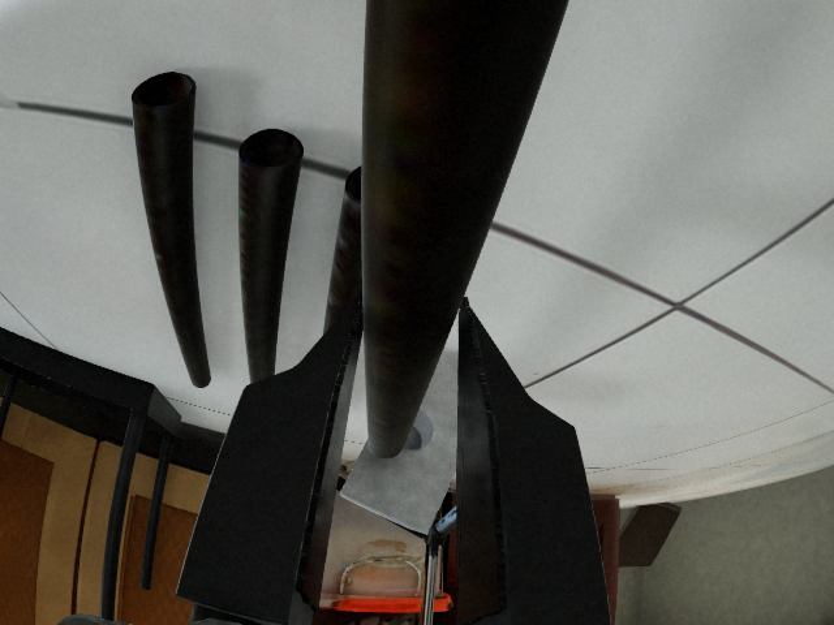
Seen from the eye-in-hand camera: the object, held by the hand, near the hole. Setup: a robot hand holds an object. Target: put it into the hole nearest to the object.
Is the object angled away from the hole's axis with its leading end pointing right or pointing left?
Right
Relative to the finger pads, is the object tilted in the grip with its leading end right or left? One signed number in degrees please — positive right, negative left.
+0.8
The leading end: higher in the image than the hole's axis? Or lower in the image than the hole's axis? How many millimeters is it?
Lower, 7.4 mm
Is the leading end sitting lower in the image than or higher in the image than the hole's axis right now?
Lower
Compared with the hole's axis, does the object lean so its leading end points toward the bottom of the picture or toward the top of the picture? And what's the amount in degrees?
Down, 1.0°
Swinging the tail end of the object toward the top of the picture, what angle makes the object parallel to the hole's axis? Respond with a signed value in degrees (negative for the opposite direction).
-1.0
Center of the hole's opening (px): [411, 429]
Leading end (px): [385, 441]
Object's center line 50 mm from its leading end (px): [389, 417]
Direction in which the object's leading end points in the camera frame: [-0.10, 0.49, 0.87]
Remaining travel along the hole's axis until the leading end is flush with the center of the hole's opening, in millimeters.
Unclear from nearly end-on: about 0 to 8 mm. A look from the side would help.
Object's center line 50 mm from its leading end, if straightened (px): [397, 420]
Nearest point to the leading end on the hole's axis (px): [412, 428]
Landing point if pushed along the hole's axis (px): [385, 442]
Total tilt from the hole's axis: 3.6°
